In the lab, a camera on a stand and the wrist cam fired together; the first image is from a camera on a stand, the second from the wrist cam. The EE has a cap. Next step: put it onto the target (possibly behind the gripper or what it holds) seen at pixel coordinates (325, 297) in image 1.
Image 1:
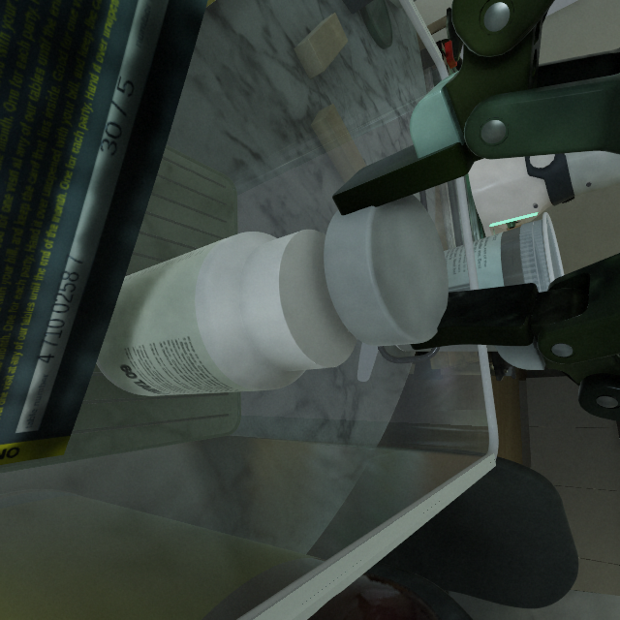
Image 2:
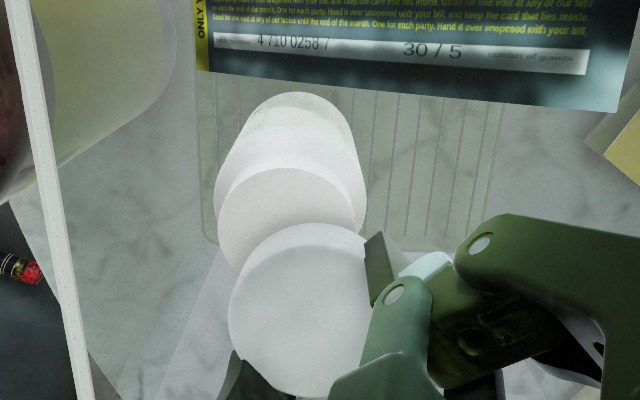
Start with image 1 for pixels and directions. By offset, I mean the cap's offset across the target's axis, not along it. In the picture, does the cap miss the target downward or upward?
It misses upward in the picture.
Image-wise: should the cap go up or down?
Down
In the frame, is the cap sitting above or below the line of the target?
Above
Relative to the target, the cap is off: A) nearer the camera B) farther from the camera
B
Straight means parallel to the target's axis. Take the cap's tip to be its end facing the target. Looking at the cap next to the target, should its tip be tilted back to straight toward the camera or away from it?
Its tip should be tilted back toward the camera.
